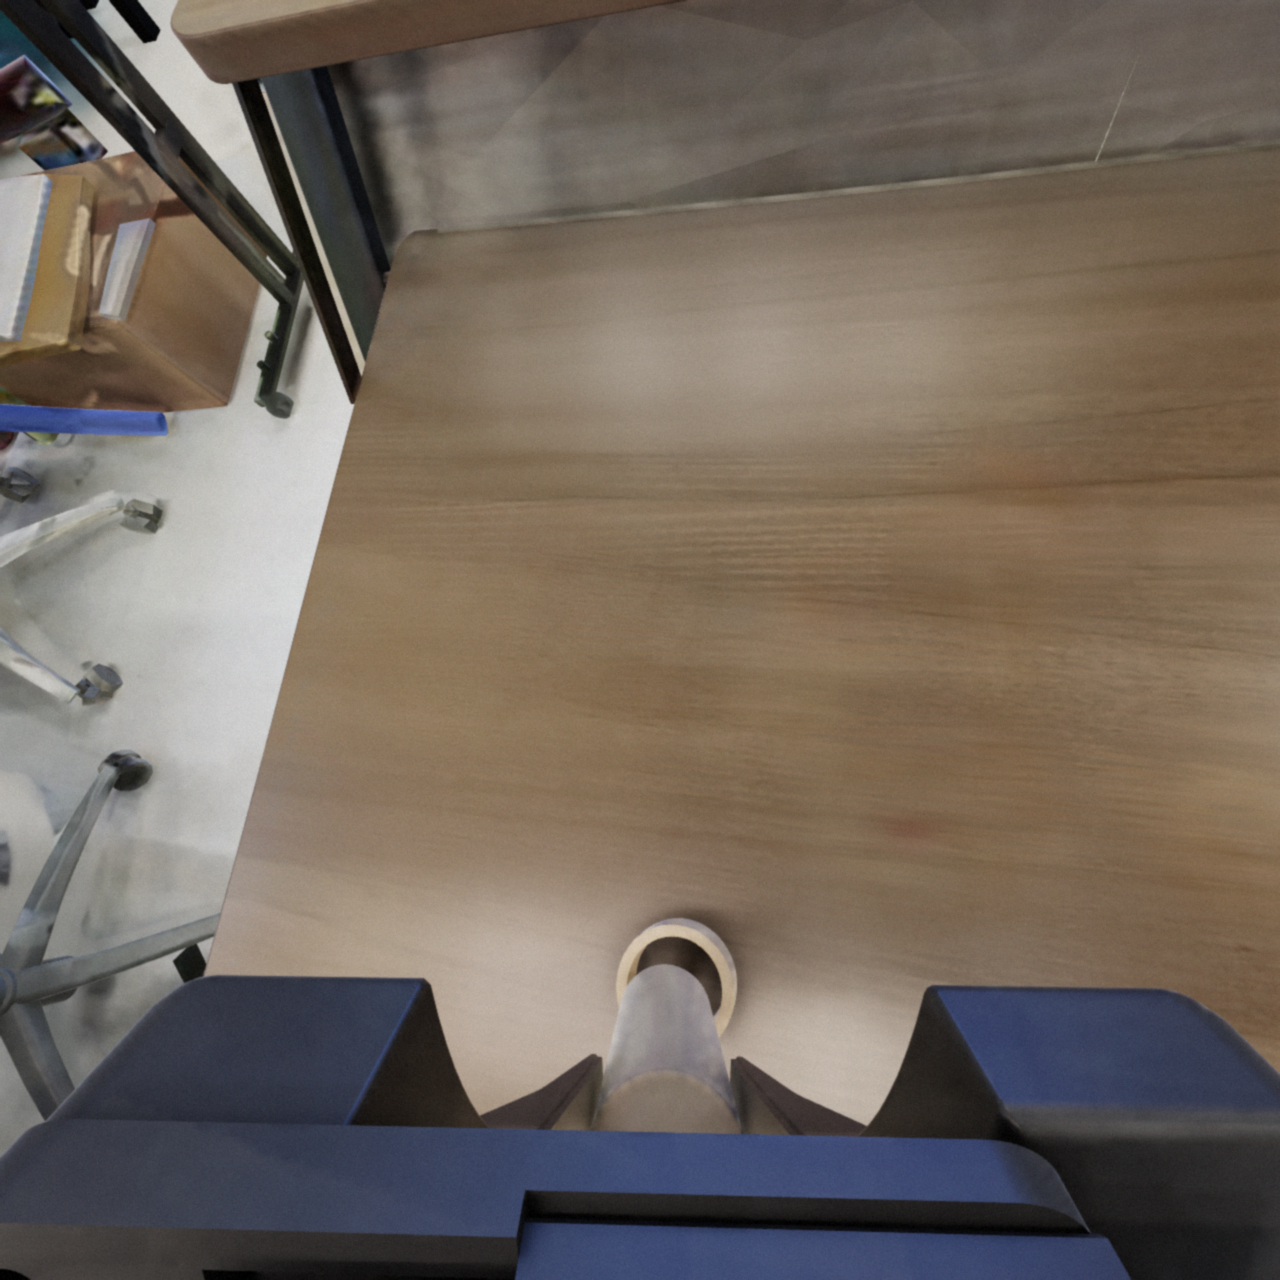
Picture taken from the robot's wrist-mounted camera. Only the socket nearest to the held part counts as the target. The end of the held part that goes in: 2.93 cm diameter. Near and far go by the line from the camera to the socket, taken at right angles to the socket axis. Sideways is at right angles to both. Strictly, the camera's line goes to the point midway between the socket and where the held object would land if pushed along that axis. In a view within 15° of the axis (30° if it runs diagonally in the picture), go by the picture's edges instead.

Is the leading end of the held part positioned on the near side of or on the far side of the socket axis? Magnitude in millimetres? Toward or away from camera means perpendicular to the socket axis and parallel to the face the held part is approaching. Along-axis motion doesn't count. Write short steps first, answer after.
Leading end at x=665, y=1014, socket at x=673, y=988
Gap along the axis ≈ 12.5 mm
Pushed straight in, it lands at x=671, y=1003
Its miss has a component of 12.6 px to the far side
Scale that way ≈ 3.09 px/mm
Offset = 12.6 / 3.09 = 4.1 mm
=> 4.1 mm to the far side

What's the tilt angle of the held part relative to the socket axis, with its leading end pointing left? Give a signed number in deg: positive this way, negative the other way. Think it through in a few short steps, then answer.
Leading end at x=665, y=1014
50 mm back along its center line: x=666, y=1077
If it were straight, that would be at x=629, y=1074
The difference has a component of 33.9 px right
At about 4.47 px/mm, that's 33.9 / 4.47 = 7.6 mm
Its back end leans asin(7.6 / 50) = 9° that way, so its leading end points left
=> 9

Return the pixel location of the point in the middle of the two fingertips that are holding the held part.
x=661, y=1073

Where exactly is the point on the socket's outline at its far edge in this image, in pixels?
x=647, y=1032

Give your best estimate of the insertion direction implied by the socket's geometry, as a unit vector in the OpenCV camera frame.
[0.21, 0.27, 0.94]

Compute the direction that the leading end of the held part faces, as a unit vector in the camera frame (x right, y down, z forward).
[0.03, 0.27, 0.96]

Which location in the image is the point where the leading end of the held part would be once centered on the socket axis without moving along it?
x=667, y=999
